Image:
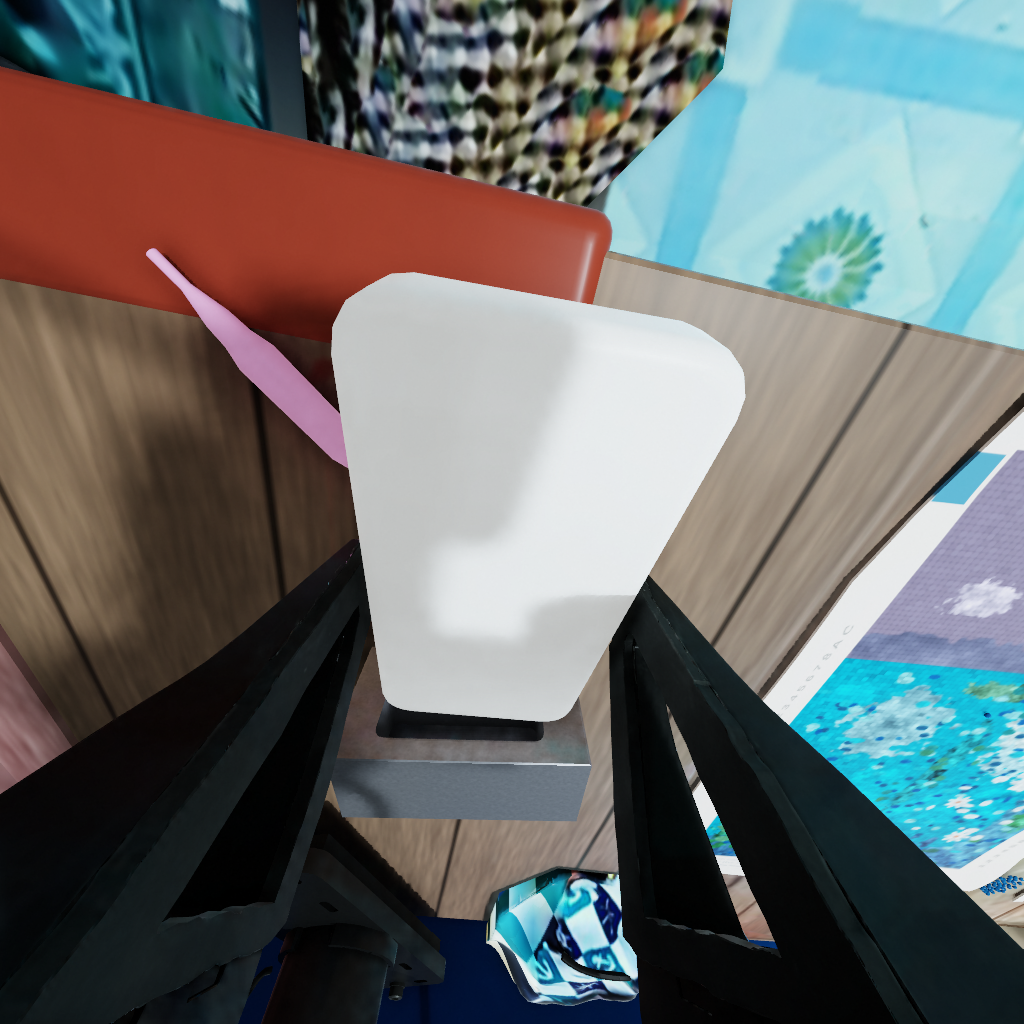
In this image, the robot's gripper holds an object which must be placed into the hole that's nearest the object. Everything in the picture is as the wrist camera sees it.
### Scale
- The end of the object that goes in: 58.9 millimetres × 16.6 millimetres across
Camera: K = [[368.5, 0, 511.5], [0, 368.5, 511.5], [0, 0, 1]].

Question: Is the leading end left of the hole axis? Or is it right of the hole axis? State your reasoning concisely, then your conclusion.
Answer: Leading end at (478, 693), hole at (462, 715)
Gap along the axis ≈ 18.4 mm
Pushed straight in, it lands at (477, 727)
Its miss has a component of 15.2 px right
Scale that way ≈ 2.77 px/mm
Offset = 15.2 / 2.77 = 5.5 mm
Final answer: Right

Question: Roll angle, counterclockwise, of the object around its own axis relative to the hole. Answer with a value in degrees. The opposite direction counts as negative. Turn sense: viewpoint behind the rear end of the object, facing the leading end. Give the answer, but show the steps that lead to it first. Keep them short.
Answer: Across its leading end, its midline runs from (402, 686) to (551, 699)
Matched to the hole, that would run from (402, 687) to (551, 699)
So it's rolled about 0°
Final answer: 0

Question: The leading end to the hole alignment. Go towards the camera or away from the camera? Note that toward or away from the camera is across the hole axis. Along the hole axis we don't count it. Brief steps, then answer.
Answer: Leading end at (478, 693), hole at (462, 715)
Gap along the axis ≈ 18.4 mm
Pushed straight in, it lands at (477, 727)
Its miss has a component of 12.1 px towards the camera
Scale that way ≈ 2.65 px/mm
Offset = 12.1 / 2.65 = 4.6 mm
Final answer: Away

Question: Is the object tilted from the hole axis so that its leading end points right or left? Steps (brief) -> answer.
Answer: Leading end at (478, 693)
50 mm back along its center line: (497, 605)
If it were straight, that would be at (481, 573)
The difference has a component of 14.5 px right
At about 3.82 px/mm, that's 14.5 / 3.82 = 3.8 mm
Its rear end leans asin(3.8 / 50) = 4° that way, so its leading end points left
Final answer: Left

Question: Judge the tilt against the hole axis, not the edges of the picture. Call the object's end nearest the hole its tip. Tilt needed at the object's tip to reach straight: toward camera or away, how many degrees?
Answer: Toward, 13°

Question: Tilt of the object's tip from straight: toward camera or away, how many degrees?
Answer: Away, 13°

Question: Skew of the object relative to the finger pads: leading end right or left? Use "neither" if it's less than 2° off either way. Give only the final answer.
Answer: neither
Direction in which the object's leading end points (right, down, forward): [-0.15, 0.75, 0.64]
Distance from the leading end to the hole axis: 7.1 mm
